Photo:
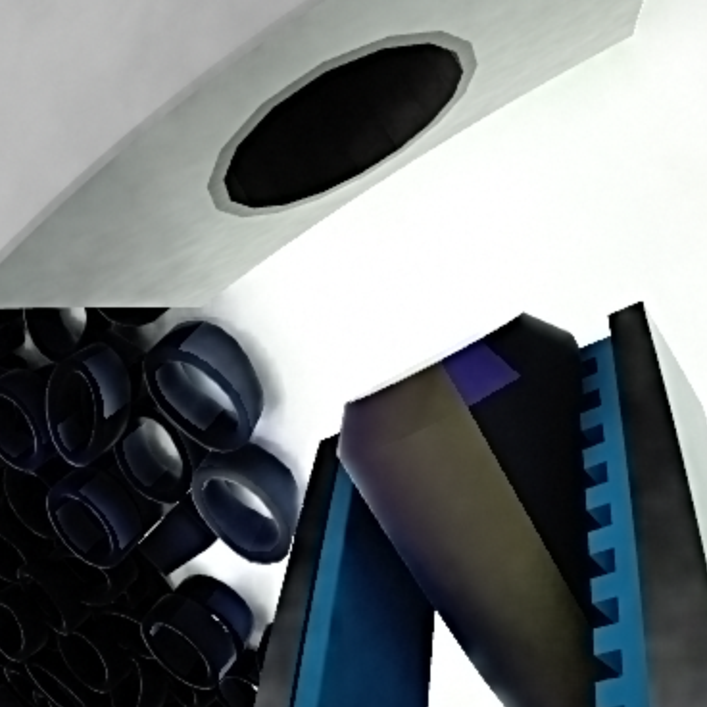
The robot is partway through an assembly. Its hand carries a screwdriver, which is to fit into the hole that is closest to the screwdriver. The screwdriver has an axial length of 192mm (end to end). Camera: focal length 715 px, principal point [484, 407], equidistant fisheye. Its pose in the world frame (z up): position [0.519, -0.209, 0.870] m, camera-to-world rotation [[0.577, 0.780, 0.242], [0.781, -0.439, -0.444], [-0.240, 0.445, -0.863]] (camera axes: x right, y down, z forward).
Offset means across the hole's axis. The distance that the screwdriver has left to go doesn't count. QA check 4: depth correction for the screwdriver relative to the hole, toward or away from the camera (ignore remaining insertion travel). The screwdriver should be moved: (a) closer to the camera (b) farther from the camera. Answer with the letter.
b
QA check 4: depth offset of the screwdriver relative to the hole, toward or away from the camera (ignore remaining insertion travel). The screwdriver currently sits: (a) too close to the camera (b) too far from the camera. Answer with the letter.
a
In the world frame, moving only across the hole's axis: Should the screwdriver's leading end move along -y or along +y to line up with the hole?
+y
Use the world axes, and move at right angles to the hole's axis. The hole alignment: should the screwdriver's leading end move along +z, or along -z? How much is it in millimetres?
-z, 5.3 mm
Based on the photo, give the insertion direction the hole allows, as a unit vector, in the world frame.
[-0.98, 0.00, -0.20]
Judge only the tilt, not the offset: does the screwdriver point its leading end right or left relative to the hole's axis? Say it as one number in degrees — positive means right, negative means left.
+2
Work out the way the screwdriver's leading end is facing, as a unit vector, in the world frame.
[-0.99, 0.08, -0.14]
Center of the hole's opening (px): [347, 132]
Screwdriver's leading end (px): [431, 353]
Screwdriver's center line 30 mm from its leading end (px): [571, 604]
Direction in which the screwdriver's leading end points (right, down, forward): [-0.48, -0.87, -0.15]
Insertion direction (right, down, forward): [-0.52, -0.85, -0.07]
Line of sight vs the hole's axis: 69°
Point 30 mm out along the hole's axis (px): [494, 372]
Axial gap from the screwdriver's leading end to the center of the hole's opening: 25.1 mm
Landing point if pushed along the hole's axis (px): [304, 142]
